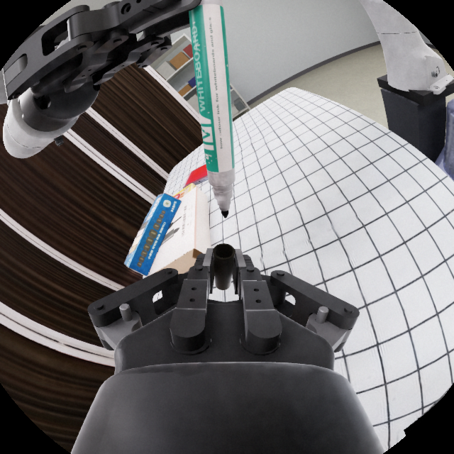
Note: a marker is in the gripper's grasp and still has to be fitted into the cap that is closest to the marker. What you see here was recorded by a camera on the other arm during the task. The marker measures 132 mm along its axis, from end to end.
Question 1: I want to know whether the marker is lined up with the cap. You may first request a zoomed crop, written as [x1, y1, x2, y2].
[180, 160, 290, 270]
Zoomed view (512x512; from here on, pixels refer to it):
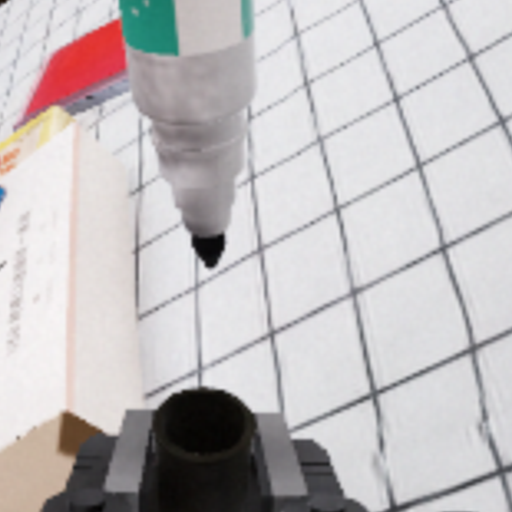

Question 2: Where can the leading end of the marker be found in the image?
[211, 267]

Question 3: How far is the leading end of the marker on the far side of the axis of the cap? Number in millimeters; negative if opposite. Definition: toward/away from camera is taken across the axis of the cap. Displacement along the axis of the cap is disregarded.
9.0

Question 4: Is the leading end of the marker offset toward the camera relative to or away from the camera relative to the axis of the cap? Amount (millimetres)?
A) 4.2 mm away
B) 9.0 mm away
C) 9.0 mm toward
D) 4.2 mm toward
B

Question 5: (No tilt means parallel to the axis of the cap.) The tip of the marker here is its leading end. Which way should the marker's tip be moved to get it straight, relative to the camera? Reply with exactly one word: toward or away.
toward

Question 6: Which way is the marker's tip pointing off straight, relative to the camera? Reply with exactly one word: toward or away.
away

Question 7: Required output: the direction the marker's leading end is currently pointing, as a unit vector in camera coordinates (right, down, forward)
[0.07, 0.75, 0.66]

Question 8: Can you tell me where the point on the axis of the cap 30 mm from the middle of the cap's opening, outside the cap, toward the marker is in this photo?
[209, 265]

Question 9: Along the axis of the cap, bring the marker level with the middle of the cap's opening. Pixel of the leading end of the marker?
[207, 380]

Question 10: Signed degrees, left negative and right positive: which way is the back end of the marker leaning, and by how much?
-6°

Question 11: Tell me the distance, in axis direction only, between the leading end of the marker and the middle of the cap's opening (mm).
22.8 mm

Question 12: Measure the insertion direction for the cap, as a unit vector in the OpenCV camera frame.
[-0.04, 0.76, 0.64]

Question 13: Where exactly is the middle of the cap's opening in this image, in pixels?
[203, 421]

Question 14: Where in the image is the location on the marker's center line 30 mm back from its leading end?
[193, 79]

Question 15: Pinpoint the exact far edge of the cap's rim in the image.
[205, 391]
